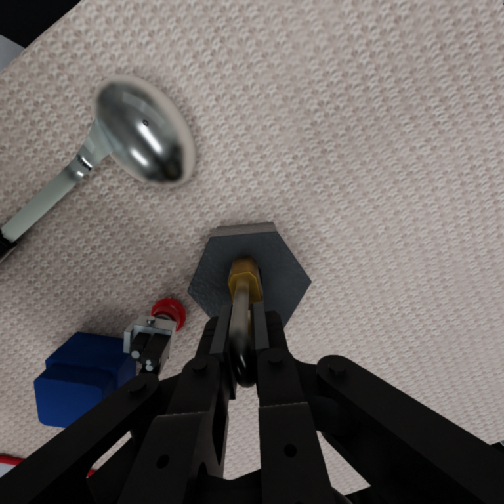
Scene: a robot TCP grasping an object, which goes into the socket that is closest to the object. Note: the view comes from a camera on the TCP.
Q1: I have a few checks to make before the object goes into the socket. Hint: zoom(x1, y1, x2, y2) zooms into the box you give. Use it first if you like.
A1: zoom(140, 230, 360, 450)
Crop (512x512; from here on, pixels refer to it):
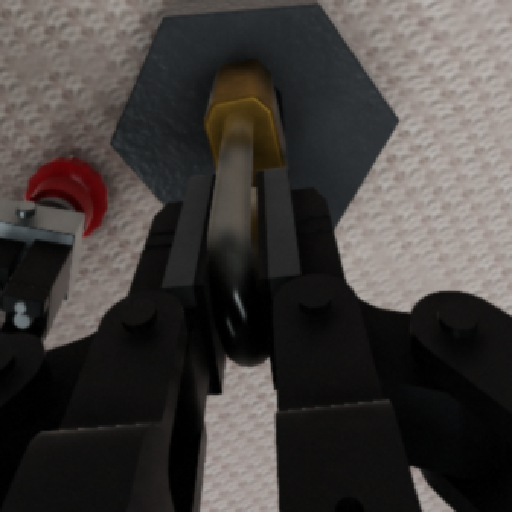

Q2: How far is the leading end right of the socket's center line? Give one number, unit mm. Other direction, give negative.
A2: -1.3

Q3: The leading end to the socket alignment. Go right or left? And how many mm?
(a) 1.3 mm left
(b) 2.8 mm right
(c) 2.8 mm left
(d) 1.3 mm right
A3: d

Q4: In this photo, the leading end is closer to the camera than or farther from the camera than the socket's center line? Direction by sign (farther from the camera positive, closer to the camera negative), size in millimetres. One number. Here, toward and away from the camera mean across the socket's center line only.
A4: -8.4

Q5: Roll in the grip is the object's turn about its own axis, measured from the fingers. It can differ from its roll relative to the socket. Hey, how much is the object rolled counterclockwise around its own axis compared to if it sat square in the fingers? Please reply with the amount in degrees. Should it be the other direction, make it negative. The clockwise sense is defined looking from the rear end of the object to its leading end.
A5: +5

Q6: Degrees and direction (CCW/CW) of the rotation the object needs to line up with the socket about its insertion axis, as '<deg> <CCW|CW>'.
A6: 7 CW

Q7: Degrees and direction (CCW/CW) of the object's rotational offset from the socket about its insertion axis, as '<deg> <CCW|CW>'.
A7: 7 CCW

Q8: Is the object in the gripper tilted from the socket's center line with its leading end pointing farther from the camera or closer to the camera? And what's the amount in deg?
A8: Farther, 1°

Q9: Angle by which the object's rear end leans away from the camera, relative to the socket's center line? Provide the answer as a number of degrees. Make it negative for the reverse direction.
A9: -1

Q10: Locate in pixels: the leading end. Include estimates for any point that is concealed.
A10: [250, 112]

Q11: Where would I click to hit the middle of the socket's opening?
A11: [253, 133]

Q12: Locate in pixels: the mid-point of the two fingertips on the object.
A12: [244, 227]

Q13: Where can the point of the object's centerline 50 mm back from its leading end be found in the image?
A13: [246, 199]

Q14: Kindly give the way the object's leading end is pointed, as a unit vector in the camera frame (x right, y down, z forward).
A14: [0.00, -0.29, 0.96]

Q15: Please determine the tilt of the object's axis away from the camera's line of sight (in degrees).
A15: 23°

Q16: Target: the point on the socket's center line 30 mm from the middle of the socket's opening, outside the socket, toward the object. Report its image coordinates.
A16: [251, 182]

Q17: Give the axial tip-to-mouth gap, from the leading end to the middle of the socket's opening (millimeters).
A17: 2.4 mm

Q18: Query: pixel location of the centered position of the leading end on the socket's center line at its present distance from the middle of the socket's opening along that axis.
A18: [253, 136]

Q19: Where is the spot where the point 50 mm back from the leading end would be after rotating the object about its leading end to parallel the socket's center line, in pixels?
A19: [245, 203]

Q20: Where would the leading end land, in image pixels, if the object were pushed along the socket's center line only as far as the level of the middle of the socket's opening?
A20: [250, 109]
